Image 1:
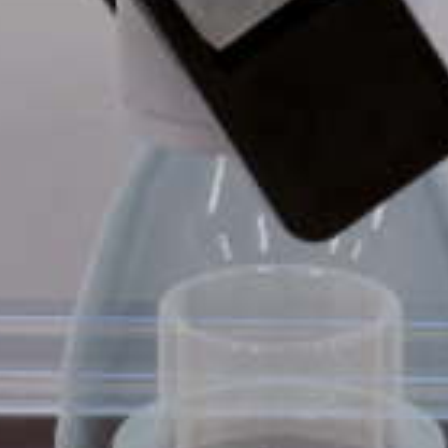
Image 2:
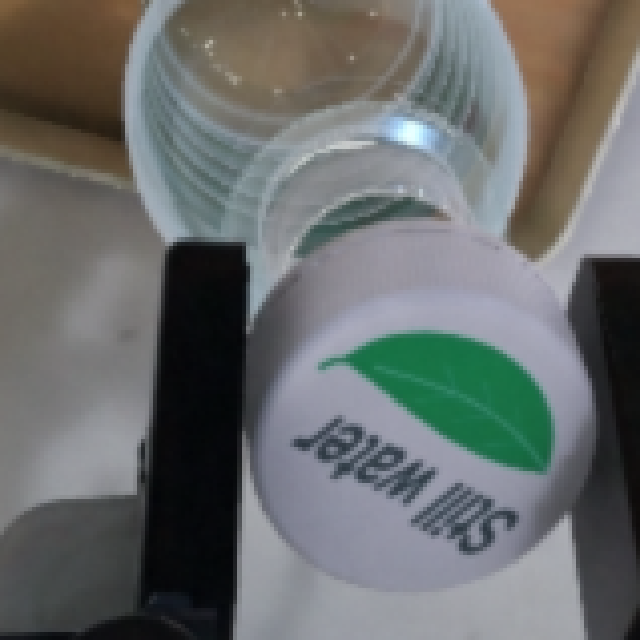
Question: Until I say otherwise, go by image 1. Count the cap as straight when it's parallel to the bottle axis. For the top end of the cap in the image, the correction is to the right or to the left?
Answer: right

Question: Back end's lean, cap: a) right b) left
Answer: b
